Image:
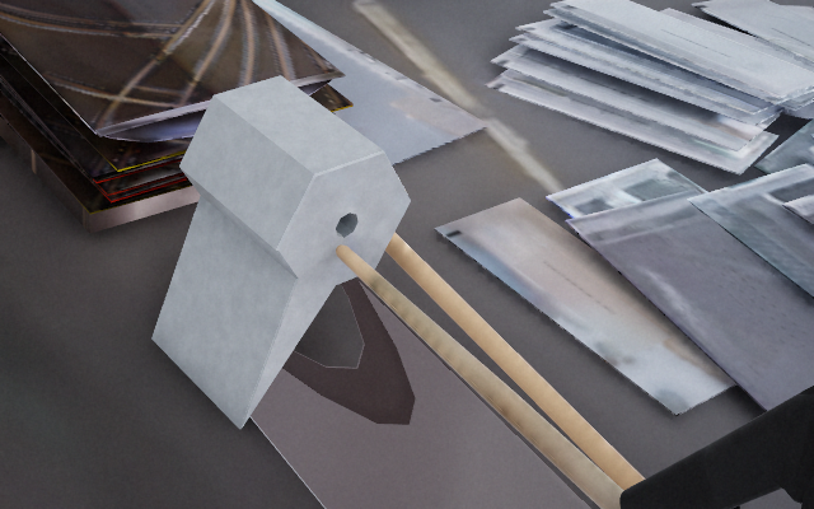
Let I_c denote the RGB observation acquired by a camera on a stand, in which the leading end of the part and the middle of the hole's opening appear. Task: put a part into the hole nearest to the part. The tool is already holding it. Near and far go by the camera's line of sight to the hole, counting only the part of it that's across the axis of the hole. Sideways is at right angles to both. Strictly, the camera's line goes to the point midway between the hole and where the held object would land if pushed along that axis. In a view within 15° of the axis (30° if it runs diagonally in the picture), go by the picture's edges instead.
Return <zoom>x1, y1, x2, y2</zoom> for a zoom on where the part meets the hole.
<zoom>300, 190, 450, 340</zoom>
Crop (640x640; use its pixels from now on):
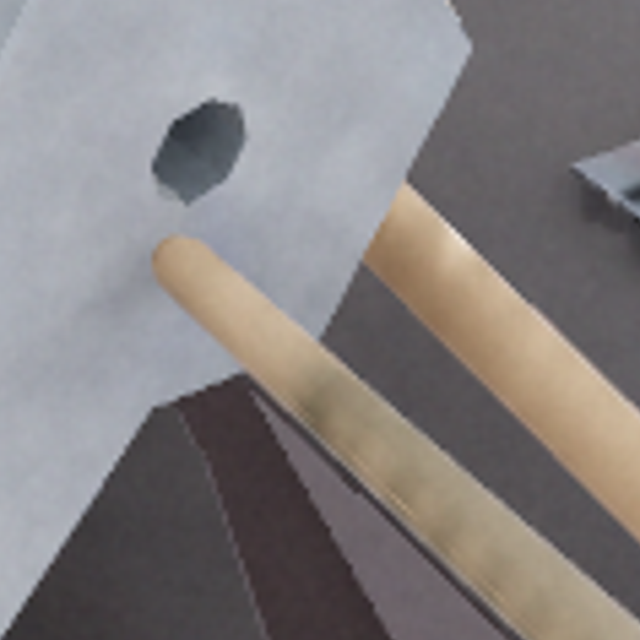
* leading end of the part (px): (167, 252)
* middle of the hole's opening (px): (199, 151)
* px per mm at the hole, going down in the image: 19.1
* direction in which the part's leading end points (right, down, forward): [-0.58, -0.50, 0.64]
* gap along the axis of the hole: 1 mm
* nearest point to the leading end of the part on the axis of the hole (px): (216, 165)
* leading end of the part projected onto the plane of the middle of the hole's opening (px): (151, 238)

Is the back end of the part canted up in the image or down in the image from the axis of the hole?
down

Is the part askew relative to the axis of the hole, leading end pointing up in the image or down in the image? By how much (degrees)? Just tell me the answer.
up, 2.3°

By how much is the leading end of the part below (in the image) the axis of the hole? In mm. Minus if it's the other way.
5

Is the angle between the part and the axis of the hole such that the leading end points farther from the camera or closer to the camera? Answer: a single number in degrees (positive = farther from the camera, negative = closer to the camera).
2.8
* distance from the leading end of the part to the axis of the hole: 5 mm
